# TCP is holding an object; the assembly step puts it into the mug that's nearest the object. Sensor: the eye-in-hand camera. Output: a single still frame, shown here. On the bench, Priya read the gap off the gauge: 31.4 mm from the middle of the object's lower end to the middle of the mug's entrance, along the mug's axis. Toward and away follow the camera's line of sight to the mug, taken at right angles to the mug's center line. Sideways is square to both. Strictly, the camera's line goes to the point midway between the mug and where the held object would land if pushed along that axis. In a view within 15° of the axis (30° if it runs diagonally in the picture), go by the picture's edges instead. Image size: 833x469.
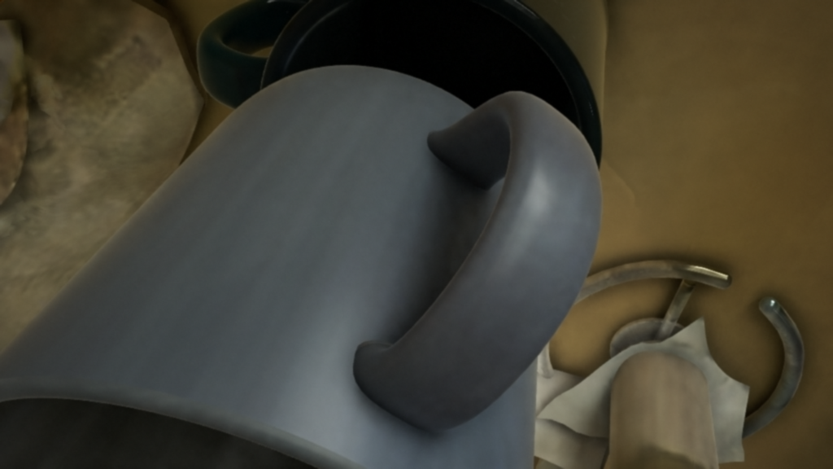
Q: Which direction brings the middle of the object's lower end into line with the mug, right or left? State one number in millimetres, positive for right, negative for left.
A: 3.8
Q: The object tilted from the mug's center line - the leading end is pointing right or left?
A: left
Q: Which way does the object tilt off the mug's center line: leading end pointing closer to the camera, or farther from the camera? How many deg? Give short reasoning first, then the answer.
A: If it were straight, the object would be seen about 39° from end-on
It's seen about 44° from end-on
Its tail end leans 44 - 39 = 5° farther from the camera, so its leading end points closer to the camera
Answer: closer, 5°
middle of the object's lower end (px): (378, 207)
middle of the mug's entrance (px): (420, 152)
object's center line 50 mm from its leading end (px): (306, 377)
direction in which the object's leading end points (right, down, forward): [0.23, -0.67, 0.71]
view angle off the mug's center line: 33°
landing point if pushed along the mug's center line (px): (409, 143)
